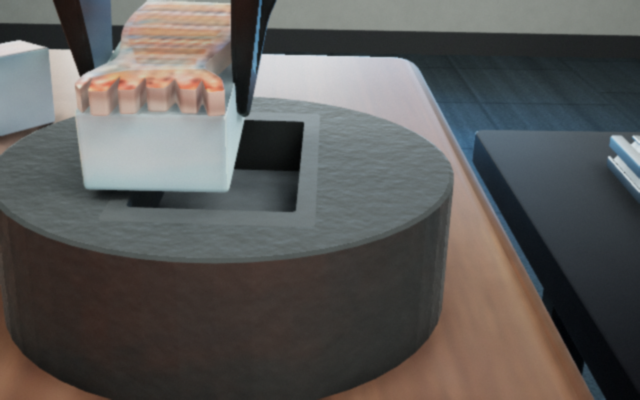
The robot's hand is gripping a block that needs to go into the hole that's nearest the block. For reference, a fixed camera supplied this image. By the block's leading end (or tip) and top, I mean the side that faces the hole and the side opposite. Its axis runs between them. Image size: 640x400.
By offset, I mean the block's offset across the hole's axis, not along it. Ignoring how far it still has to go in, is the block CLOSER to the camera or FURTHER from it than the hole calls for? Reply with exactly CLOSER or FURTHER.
FURTHER

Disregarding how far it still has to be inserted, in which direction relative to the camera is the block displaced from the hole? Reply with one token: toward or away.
away

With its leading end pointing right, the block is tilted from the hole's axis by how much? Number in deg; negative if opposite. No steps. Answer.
+1

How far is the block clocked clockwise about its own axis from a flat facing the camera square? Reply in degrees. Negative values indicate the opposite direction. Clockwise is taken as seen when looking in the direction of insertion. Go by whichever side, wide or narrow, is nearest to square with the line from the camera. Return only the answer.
+10

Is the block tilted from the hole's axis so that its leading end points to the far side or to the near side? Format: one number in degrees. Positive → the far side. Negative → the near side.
+6

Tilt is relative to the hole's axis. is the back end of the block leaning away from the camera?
no

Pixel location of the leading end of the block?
(176, 136)

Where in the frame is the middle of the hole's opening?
(226, 158)

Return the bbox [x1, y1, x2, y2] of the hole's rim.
[125, 117, 304, 212]

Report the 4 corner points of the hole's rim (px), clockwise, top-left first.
(173, 117), (304, 121), (295, 212), (125, 207)

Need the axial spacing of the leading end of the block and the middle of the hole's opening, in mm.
6 mm

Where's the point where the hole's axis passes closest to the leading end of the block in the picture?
(226, 139)

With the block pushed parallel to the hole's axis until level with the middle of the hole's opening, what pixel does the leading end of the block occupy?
(177, 155)

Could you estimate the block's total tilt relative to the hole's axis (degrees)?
6 degrees
